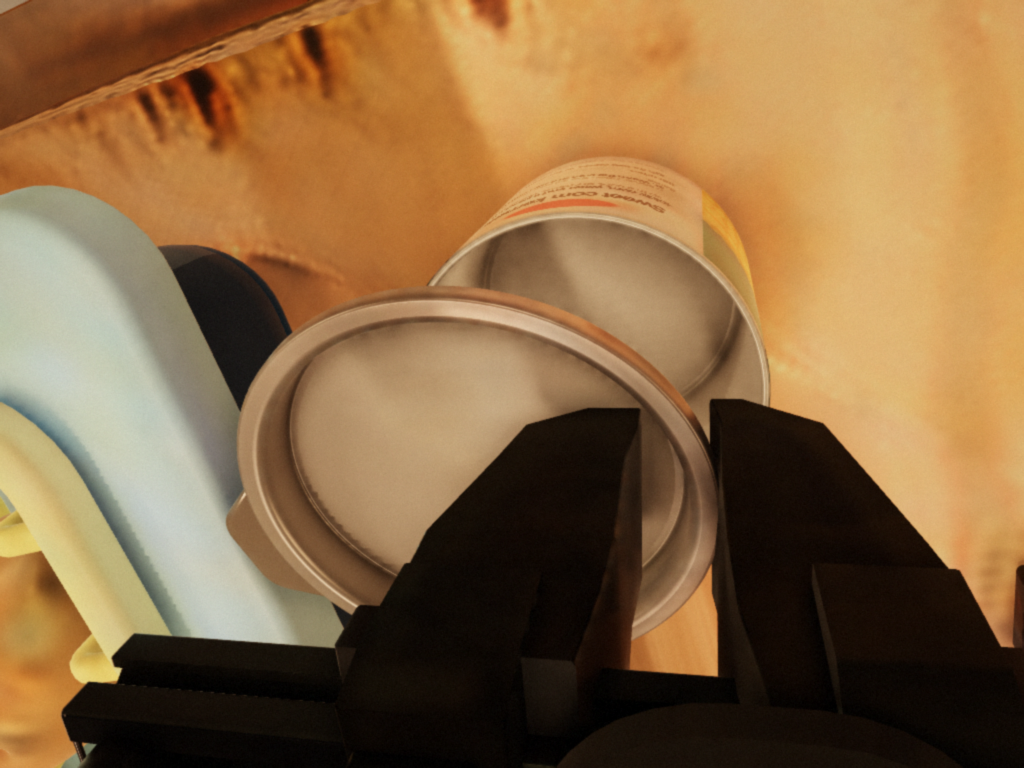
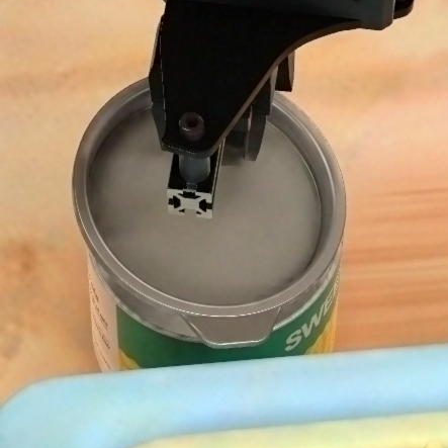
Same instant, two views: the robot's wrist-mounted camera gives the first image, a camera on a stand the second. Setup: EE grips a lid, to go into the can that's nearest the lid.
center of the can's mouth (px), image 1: [577, 395]
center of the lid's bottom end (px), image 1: [483, 465]
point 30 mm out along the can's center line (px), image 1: [546, 491]
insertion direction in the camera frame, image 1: [0.20, -0.40, 0.89]
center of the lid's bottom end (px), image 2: [203, 207]
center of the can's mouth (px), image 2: [214, 226]
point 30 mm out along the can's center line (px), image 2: [215, 163]
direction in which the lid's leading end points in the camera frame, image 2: [-0.25, 0.45, 0.86]
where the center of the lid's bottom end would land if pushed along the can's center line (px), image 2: [203, 261]
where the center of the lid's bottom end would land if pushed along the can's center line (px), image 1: [520, 387]

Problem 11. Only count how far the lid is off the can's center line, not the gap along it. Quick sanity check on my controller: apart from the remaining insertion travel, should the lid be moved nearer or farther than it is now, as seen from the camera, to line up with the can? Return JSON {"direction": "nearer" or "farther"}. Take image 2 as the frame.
{"direction": "farther"}

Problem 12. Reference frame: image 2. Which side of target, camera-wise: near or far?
Near.

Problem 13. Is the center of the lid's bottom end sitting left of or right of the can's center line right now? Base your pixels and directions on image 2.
left

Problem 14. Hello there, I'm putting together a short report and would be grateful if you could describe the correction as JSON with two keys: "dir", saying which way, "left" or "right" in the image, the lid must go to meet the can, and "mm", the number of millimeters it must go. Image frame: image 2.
{"dir": "right", "mm": 2.6}

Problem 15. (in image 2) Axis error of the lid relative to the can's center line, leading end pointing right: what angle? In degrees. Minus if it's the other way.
-11

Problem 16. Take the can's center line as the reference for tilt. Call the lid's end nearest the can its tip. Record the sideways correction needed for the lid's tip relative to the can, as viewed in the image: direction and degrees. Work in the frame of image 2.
Right, 11°
